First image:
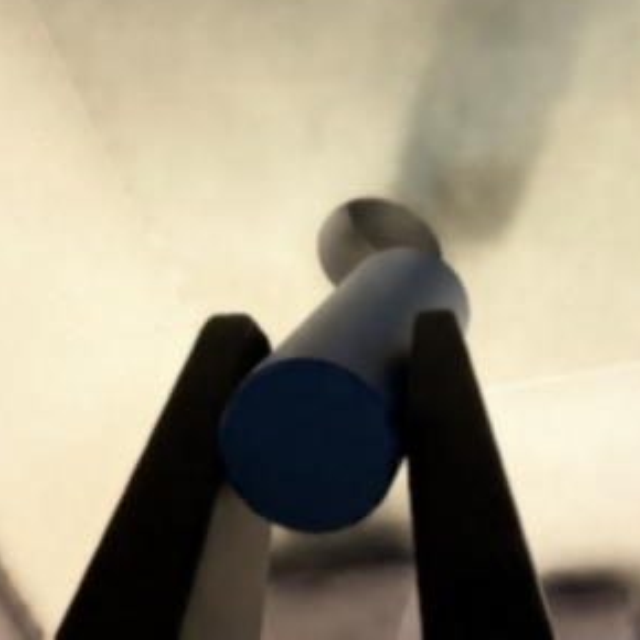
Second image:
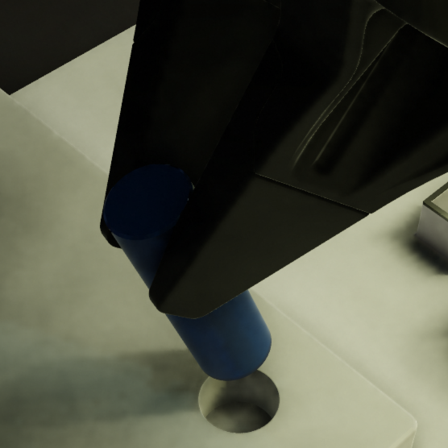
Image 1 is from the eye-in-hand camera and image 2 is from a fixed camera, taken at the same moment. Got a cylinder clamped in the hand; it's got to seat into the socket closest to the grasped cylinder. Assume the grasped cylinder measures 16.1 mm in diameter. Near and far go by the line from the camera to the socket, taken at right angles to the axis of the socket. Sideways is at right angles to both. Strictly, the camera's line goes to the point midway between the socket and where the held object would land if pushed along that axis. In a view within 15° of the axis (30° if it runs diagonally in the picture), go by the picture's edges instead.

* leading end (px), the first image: (406,309)
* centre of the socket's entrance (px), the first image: (379,255)
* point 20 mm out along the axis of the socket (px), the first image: (334,338)
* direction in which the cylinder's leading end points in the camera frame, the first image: [0.14, -0.17, 0.97]
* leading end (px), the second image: (234,347)
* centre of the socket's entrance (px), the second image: (239,398)
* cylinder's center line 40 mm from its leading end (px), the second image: (165,231)
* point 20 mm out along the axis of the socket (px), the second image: (239,341)
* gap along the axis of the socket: 9.6 mm
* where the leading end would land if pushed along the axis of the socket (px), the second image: (234,374)
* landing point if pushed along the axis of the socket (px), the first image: (423,271)

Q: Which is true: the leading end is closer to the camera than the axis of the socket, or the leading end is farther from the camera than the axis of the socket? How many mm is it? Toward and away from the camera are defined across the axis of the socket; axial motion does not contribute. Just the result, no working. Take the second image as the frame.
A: farther, 6.1 mm

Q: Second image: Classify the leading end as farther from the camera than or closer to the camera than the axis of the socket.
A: farther

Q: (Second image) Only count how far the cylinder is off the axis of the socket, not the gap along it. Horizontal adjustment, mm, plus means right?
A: 1.1 mm

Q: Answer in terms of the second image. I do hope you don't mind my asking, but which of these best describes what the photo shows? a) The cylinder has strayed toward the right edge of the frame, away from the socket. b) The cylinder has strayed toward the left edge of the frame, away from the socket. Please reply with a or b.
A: b

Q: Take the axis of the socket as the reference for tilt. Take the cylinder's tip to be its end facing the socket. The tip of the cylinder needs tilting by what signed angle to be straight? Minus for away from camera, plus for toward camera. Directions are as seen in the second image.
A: +5°

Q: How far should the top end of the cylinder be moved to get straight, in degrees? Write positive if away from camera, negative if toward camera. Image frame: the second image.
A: +5°

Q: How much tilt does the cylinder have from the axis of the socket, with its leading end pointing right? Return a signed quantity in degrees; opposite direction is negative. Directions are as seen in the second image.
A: 18

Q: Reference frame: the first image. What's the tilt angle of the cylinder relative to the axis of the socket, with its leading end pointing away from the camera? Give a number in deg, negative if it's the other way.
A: 18
